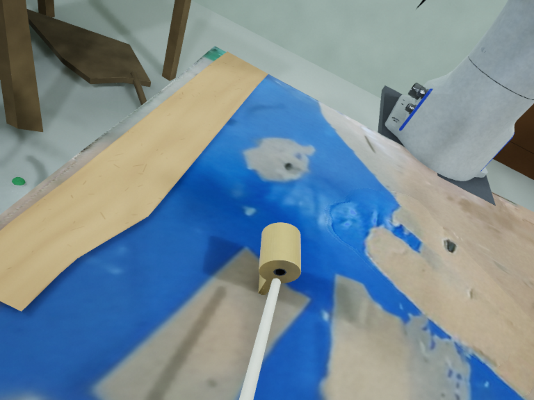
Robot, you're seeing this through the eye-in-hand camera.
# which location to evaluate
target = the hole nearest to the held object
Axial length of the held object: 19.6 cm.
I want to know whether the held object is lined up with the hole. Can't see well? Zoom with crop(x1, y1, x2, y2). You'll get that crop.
crop(230, 230, 330, 330)
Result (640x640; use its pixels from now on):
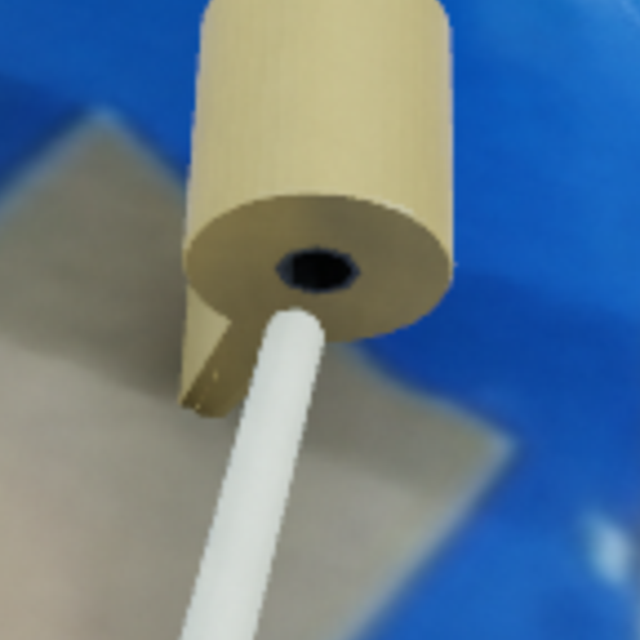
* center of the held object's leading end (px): (297, 324)
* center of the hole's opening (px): (317, 270)
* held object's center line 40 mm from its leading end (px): (224, 610)
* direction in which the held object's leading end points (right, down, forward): [0.20, -0.52, 0.83]
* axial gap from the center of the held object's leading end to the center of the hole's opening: 7 mm
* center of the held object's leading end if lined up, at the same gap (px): (316, 325)
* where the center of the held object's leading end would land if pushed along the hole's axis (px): (299, 270)
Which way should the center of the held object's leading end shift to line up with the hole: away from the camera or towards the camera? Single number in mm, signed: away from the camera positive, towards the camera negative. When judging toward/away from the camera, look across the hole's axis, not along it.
0
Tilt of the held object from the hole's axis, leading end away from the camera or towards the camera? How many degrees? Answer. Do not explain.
away, 13°
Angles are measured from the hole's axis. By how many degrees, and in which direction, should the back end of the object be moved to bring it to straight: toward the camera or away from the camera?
13°, away from the camera
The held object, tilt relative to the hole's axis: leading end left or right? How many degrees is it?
right, 9°
